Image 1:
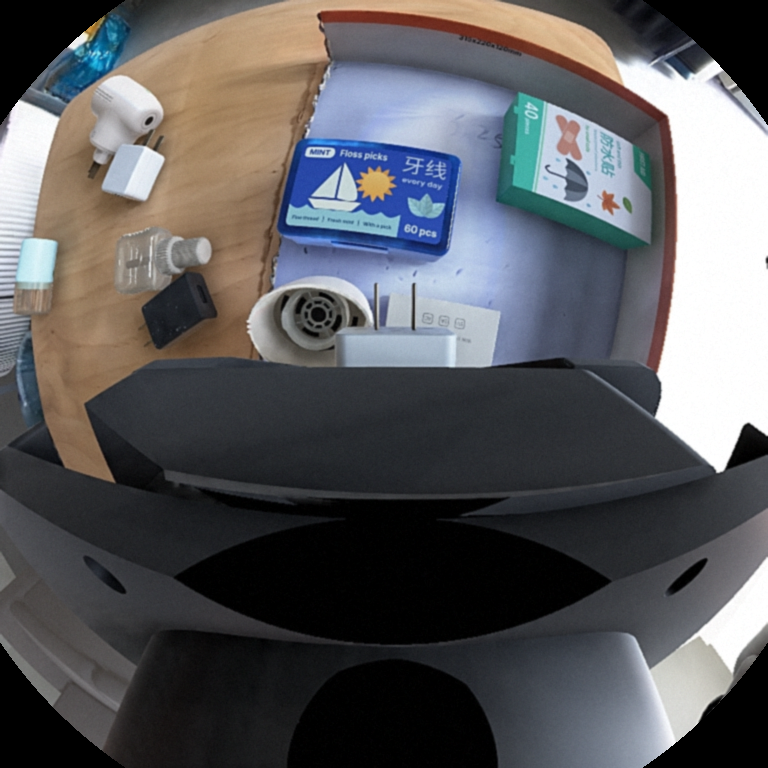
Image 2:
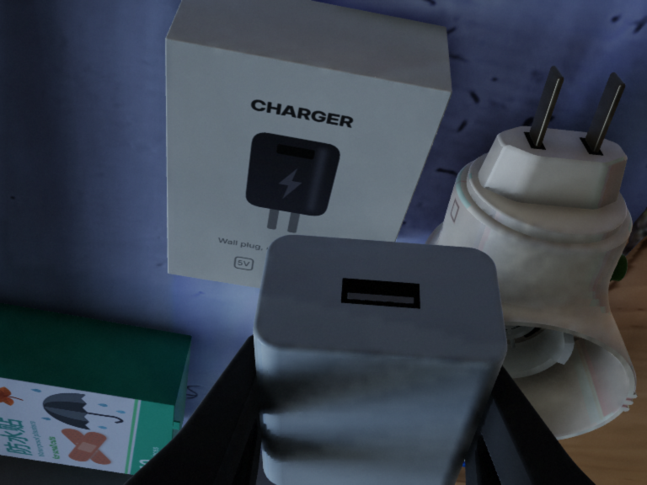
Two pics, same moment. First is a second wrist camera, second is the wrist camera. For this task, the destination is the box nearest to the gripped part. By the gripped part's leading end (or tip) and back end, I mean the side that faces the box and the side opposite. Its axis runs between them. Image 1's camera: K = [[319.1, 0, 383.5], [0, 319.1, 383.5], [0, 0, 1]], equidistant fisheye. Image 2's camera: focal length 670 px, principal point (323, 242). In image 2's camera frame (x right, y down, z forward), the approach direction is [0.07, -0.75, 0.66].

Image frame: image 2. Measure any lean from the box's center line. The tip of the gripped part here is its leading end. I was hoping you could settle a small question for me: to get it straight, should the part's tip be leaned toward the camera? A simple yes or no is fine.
Yes
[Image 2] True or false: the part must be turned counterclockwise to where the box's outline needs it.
False
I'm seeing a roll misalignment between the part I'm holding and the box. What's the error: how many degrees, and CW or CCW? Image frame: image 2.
8° CCW
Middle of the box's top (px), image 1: (435, 373)
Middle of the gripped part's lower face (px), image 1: (394, 386)
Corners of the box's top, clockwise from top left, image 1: (389, 291), (501, 311), (473, 447), (369, 434)
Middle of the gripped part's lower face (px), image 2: (370, 322)
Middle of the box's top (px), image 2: (287, 197)
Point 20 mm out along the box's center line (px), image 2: (276, 264)
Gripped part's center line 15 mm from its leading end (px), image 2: (368, 387)
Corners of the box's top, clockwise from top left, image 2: (163, 36), (454, 91), (371, 307), (166, 274)
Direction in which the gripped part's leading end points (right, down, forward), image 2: [0.07, -0.71, 0.70]
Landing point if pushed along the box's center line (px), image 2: (374, 207)
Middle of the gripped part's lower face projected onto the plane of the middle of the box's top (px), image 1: (394, 371)
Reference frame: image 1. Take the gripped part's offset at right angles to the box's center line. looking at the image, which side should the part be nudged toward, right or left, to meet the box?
right
